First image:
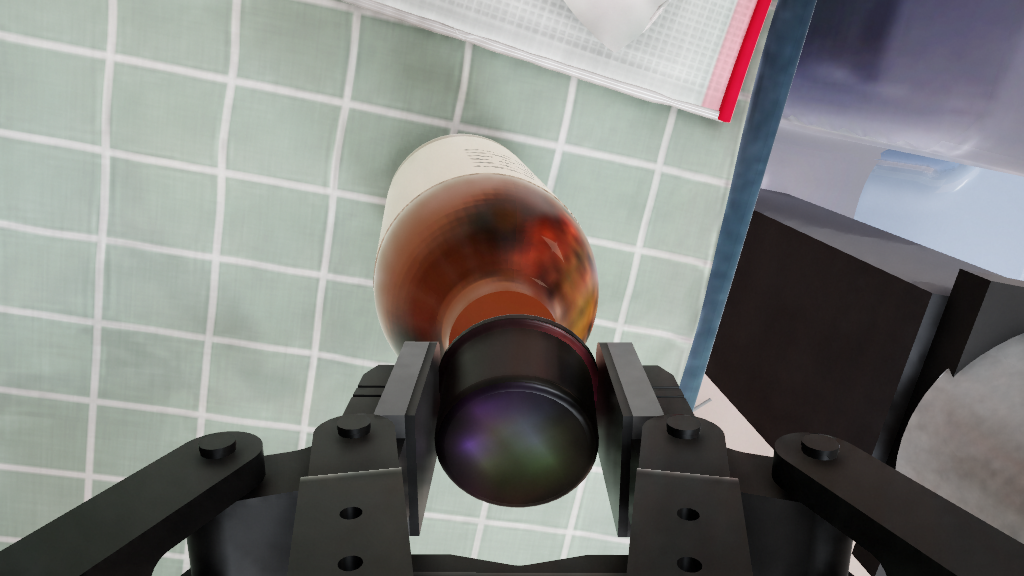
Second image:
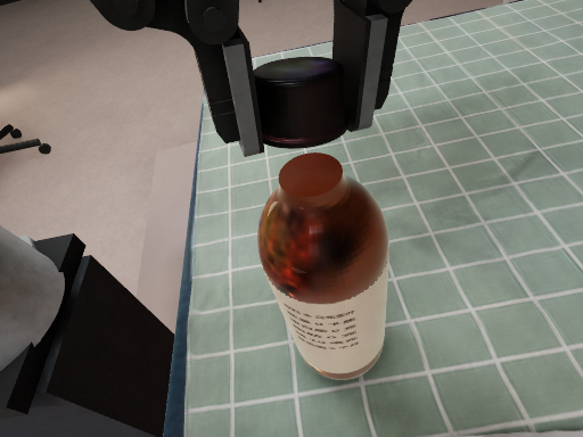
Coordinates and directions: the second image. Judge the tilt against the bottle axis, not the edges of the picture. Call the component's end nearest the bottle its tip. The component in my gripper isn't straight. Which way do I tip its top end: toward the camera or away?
Toward the camera.

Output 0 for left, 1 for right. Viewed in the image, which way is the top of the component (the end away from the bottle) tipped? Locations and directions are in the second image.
1
